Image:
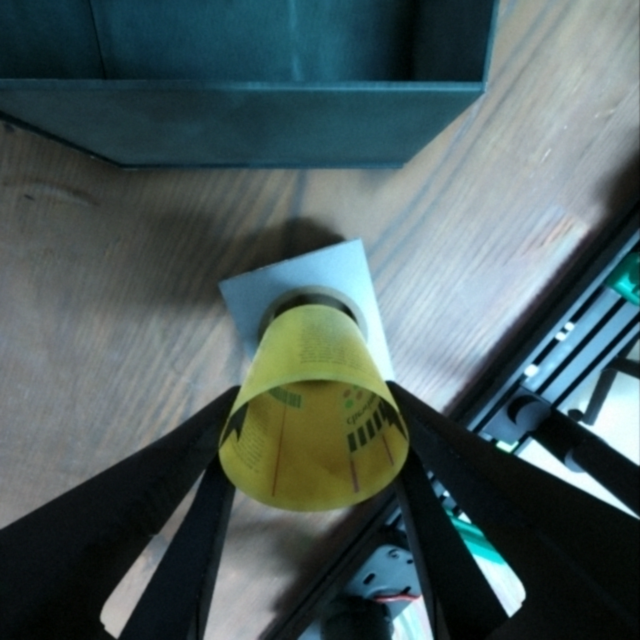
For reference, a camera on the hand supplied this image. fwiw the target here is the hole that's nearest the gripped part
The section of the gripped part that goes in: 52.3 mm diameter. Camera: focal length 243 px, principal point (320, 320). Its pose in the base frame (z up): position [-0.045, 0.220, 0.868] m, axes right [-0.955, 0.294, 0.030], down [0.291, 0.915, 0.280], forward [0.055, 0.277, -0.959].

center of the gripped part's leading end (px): (312, 346)
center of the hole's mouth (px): (313, 338)
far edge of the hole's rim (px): (313, 380)
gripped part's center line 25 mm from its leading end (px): (313, 375)
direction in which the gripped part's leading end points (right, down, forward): [-0.04, -0.38, 0.92]
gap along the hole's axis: 10.6 mm
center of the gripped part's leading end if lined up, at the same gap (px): (313, 345)
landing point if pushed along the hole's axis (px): (312, 339)
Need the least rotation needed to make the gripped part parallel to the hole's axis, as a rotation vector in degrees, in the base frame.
[6, -1, 0]
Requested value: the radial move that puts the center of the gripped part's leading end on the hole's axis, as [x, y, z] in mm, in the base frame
[-0.5, -0.4, 0.0]
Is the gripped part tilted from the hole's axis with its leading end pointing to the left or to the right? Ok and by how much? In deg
0°
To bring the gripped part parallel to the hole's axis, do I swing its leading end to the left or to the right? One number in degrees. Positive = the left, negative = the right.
0
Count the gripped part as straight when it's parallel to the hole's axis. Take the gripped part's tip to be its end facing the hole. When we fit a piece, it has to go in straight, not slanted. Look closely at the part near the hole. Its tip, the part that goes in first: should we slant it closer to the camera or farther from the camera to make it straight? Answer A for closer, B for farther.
B
